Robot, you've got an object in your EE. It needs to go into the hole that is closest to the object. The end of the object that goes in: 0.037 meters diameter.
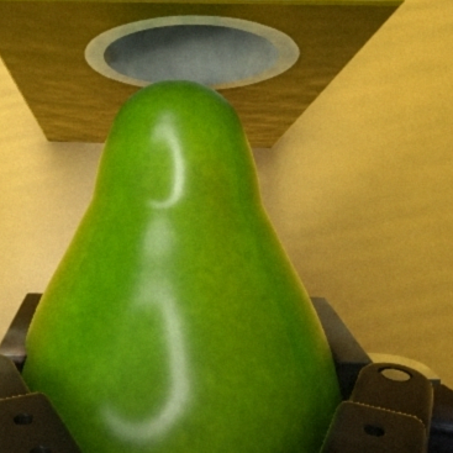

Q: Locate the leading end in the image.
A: (176, 82)

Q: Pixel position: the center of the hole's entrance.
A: (189, 58)

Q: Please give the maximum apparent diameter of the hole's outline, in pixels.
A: 175

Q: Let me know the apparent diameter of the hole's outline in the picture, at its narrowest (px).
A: 61

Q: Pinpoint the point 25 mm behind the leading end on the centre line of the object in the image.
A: (175, 192)

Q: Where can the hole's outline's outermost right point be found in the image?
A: (278, 58)

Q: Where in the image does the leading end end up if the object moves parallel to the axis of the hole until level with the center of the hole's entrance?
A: (176, 66)

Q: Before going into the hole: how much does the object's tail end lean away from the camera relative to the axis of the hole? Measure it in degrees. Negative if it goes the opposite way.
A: 7

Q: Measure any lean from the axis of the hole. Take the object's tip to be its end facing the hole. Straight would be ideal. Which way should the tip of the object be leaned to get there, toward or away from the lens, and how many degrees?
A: Away from the lens, 7°

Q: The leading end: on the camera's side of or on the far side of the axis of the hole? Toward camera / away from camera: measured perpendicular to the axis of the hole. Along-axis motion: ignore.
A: Far side
